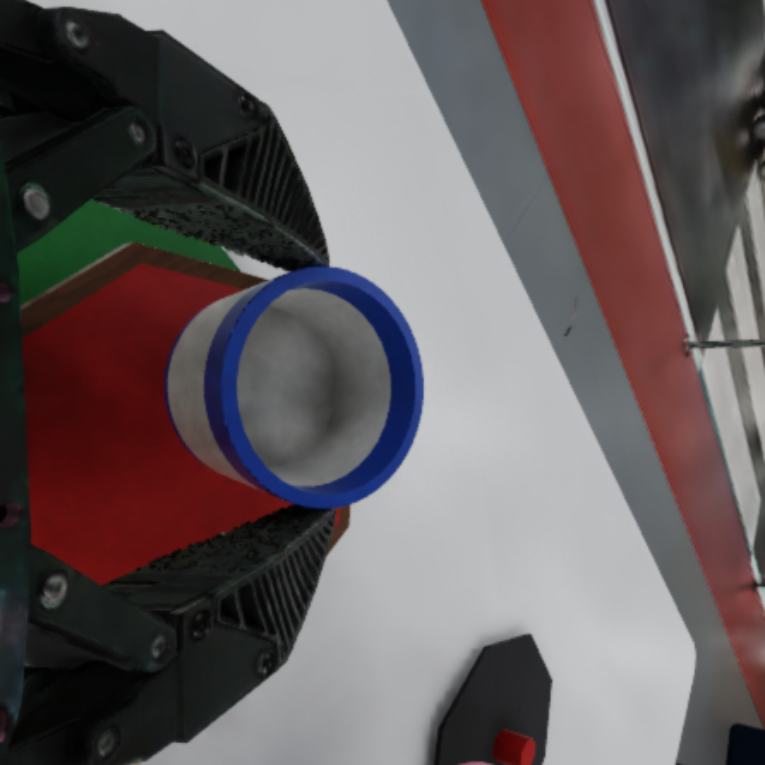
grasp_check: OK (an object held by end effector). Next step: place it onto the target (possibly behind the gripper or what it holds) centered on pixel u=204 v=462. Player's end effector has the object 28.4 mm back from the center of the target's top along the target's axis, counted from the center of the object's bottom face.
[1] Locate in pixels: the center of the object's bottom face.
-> (261, 387)
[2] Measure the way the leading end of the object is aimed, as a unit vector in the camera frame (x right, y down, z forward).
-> [-0.83, -0.02, 0.55]
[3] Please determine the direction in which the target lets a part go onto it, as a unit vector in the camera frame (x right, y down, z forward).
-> [-0.87, -0.02, 0.49]
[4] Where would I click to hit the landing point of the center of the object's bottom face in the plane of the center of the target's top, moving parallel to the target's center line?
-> (207, 386)
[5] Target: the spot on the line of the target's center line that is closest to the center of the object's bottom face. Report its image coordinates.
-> (258, 467)
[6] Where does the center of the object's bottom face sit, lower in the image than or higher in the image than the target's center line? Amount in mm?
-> 25.7 mm higher
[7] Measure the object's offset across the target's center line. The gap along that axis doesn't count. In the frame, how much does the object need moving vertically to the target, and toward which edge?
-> 25.7 mm, toward the bottom edge
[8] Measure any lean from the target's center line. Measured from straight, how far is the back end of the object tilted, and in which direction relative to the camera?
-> 4.3°, toward the camera
